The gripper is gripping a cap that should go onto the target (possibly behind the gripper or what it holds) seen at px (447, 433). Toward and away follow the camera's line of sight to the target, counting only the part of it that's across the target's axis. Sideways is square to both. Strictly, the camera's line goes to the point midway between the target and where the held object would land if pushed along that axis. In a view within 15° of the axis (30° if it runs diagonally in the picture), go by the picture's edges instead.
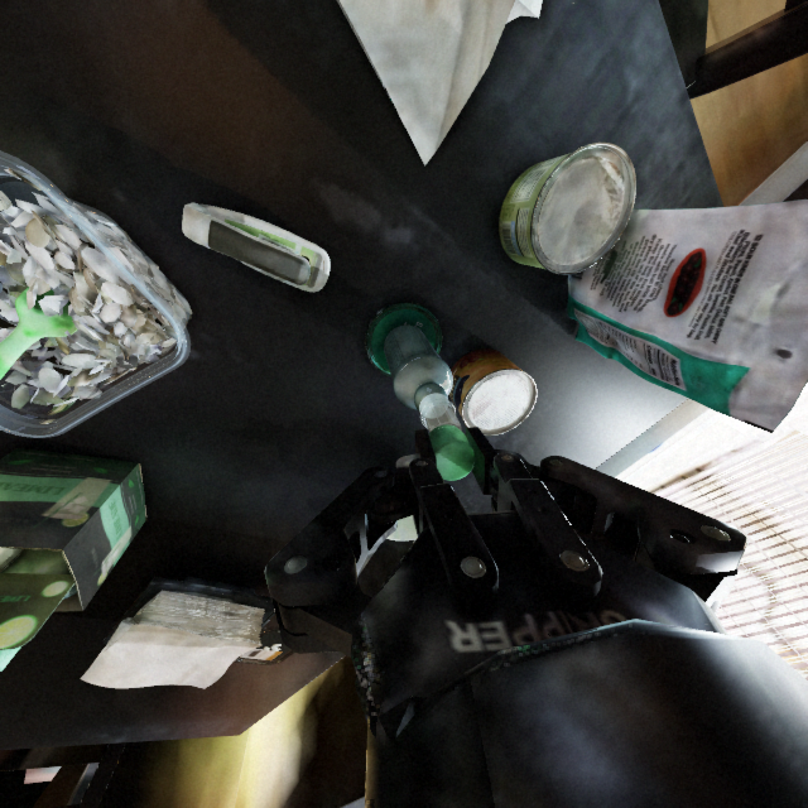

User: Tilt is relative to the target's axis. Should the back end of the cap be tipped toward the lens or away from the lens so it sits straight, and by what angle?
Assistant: Away from the lens, 16°

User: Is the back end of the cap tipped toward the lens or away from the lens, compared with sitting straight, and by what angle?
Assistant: Toward the lens, 16°

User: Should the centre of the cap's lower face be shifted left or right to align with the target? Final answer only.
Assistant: right

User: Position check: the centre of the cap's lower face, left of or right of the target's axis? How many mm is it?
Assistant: 3.6 mm left
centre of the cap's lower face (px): (445, 443)
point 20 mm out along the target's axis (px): (457, 455)
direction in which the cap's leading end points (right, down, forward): [-0.05, -0.30, 0.95]
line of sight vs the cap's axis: 28°
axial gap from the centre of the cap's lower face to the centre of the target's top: 7.8 mm
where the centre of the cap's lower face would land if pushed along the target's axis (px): (441, 435)
